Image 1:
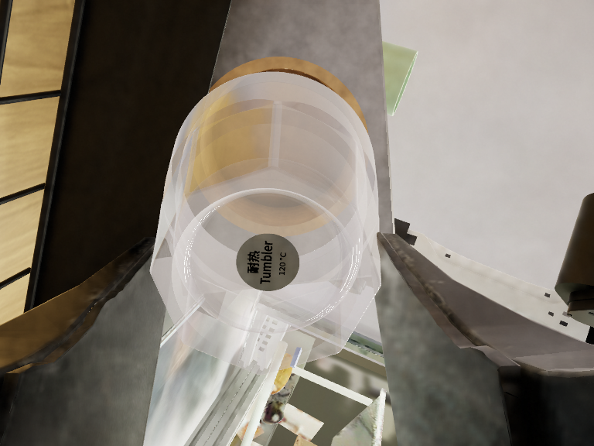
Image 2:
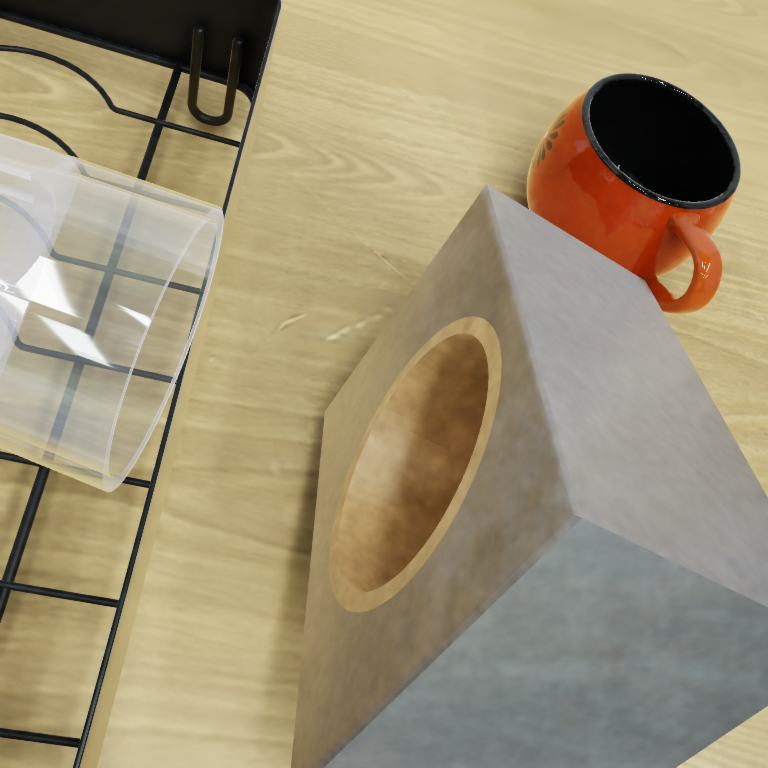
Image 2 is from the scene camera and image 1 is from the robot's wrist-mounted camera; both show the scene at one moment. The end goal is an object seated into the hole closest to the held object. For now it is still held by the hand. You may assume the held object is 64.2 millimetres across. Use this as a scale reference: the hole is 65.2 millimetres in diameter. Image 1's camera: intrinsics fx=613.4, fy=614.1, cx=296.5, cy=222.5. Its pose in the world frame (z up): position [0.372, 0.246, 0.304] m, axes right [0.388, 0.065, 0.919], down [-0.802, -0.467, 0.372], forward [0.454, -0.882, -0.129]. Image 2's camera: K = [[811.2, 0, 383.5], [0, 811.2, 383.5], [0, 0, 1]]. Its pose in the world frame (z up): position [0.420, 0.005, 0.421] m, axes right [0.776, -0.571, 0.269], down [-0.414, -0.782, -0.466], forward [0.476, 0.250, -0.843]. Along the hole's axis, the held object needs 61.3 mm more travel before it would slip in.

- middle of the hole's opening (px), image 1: (279, 149)
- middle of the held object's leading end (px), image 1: (273, 175)
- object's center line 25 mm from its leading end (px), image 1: (271, 201)
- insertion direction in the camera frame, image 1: [-0.01, -0.24, 0.97]
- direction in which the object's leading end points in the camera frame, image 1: [-0.02, -0.36, 0.93]
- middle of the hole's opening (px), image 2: (406, 457)
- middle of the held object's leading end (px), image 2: (160, 346)
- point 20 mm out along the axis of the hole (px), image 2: (332, 422)
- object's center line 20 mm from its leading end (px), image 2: (66, 311)
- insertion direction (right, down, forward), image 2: [0.85, 0.43, 0.30]
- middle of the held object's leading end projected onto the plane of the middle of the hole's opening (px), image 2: (404, 461)
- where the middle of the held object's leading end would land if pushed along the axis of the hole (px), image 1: (277, 151)
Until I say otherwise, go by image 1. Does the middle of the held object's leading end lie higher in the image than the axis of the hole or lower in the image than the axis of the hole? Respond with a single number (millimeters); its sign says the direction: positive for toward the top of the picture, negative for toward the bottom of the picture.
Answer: -0.5
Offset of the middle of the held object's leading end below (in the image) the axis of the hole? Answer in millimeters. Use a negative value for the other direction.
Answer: 0.5
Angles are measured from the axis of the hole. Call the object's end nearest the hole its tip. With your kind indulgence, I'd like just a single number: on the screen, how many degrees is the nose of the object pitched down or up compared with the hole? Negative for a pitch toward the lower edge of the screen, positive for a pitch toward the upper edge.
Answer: +7.4°
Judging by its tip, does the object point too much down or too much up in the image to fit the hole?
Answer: up
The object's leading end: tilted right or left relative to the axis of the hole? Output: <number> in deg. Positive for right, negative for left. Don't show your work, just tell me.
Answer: -0.5
